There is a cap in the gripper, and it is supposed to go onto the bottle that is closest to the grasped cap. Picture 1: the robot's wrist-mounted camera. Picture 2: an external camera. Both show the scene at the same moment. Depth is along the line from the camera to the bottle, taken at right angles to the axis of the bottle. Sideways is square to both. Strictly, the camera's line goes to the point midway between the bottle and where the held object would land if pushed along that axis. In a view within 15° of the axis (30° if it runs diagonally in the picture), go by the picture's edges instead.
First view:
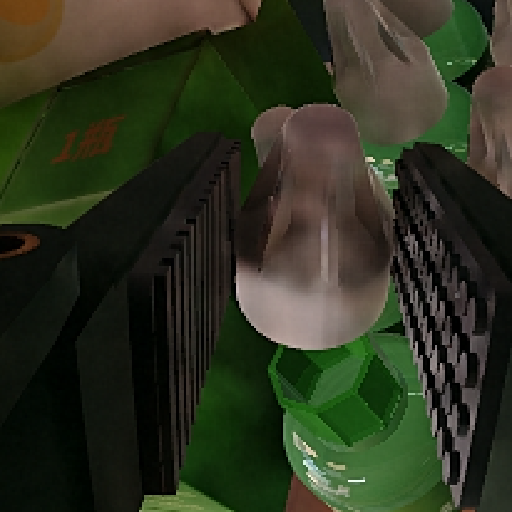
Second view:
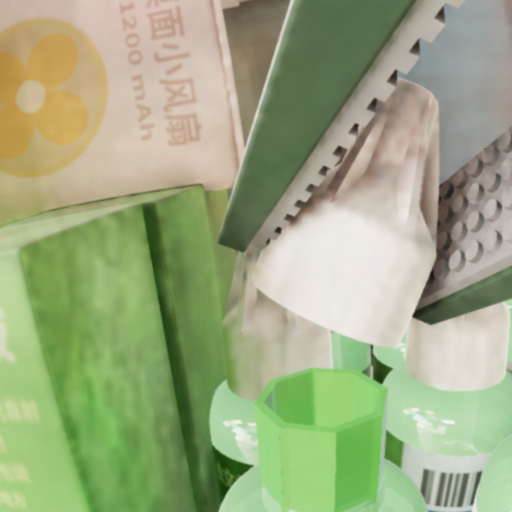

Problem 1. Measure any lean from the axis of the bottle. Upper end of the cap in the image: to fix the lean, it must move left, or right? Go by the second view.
left
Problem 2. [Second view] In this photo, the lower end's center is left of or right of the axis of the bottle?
Right
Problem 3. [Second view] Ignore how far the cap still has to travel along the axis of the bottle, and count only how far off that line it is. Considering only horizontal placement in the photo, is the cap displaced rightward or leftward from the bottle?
It's displaced rightward.
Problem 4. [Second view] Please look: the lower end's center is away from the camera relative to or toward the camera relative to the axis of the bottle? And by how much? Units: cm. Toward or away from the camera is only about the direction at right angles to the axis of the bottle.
Away, 1.0 cm
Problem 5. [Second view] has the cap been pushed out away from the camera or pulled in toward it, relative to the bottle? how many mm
pushed out away from the camera, 10 mm
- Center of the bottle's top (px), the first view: (320, 361)
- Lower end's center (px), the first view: (311, 284)
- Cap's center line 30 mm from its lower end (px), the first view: (319, 168)
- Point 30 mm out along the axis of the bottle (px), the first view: (241, 272)
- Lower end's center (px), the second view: (326, 308)
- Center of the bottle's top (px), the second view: (322, 396)
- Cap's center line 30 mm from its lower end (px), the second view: (392, 139)
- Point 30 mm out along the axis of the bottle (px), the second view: (309, 200)
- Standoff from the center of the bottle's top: 1.1 cm
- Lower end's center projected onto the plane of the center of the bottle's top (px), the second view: (328, 369)
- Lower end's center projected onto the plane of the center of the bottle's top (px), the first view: (336, 316)
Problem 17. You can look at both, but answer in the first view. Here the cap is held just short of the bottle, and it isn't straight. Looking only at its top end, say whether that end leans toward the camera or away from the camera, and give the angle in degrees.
Toward the camera, 16°
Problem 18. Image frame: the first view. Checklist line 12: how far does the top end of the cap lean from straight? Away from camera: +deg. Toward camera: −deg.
-16°
